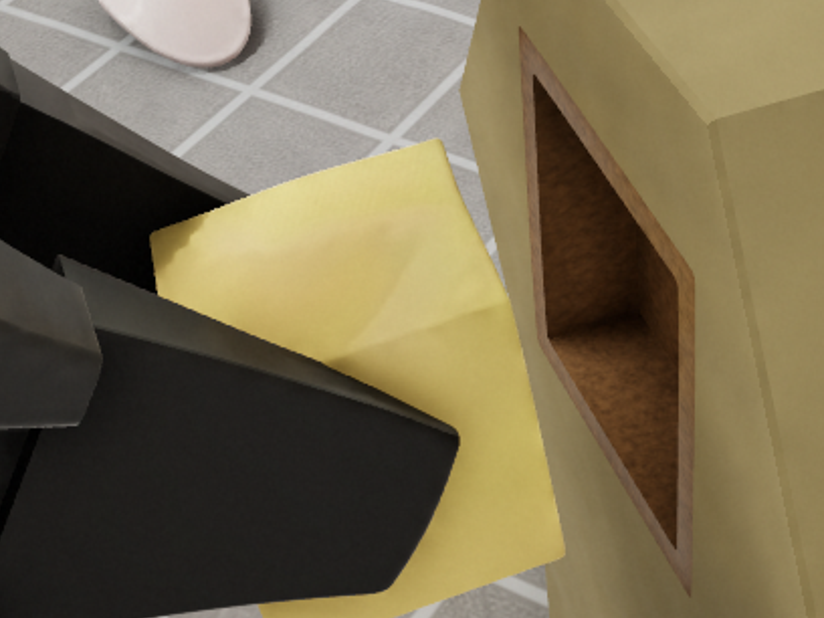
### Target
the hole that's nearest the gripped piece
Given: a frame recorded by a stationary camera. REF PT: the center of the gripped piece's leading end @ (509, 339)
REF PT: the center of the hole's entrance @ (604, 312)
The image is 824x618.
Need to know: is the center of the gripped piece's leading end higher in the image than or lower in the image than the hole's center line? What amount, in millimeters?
0.2 mm higher
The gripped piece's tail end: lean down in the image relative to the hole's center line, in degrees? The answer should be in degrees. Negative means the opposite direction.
1
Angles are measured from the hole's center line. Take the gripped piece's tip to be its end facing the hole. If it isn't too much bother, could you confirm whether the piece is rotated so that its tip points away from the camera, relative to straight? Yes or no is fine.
No
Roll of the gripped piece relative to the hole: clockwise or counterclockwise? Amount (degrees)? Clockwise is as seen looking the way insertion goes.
7 degrees counterclockwise
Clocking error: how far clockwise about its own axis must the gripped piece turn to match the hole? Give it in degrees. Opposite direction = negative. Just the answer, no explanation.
7
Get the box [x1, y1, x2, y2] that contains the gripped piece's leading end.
[441, 134, 579, 550]
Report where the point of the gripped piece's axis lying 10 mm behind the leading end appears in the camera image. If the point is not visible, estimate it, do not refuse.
(424, 367)
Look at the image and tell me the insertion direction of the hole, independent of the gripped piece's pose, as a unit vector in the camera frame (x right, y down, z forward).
[0.92, -0.28, 0.26]
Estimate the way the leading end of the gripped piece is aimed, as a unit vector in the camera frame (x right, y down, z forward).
[0.95, -0.31, 0.08]
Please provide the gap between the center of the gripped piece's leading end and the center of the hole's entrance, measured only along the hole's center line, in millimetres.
11.5
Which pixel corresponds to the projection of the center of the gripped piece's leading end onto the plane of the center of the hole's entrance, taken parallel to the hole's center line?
(603, 311)
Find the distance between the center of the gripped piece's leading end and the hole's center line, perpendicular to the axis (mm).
0.5
